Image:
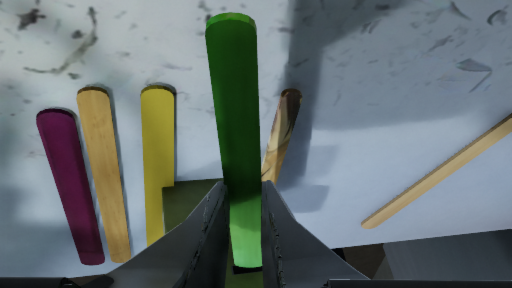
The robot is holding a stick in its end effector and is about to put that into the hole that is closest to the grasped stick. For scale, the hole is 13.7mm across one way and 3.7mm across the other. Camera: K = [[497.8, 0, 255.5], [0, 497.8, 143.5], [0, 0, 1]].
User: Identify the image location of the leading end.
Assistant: [249, 265]
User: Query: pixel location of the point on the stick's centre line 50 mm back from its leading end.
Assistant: [245, 213]
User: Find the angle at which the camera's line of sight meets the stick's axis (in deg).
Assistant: 19°
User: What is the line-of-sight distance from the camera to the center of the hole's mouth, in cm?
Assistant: 21.1 cm
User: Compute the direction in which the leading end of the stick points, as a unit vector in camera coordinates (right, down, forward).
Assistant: [0.01, 0.54, 0.84]
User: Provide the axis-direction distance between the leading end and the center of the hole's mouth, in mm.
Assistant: 3.8 mm
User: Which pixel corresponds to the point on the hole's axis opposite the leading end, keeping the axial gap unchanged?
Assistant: [250, 264]
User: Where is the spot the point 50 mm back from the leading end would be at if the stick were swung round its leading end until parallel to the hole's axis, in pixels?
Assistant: [269, 201]
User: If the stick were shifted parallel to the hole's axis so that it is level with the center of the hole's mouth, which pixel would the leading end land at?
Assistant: [248, 269]
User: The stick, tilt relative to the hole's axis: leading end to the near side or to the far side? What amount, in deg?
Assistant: far side, 7°
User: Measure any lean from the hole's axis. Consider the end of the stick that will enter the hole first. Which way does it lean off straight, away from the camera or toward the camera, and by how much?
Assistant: Away from the camera, 7°
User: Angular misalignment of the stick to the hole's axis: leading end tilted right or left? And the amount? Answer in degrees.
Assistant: right, 7°
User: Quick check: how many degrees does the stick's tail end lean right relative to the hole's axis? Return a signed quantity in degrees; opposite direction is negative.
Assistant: -7
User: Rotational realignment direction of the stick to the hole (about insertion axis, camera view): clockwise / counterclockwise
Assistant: counterclockwise
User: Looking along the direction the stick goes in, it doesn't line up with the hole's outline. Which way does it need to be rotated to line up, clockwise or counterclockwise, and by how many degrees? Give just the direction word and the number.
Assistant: counterclockwise 10
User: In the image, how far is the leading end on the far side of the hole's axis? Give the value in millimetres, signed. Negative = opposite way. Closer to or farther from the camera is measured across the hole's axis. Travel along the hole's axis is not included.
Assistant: -0.5
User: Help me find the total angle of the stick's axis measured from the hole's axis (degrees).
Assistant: 10°
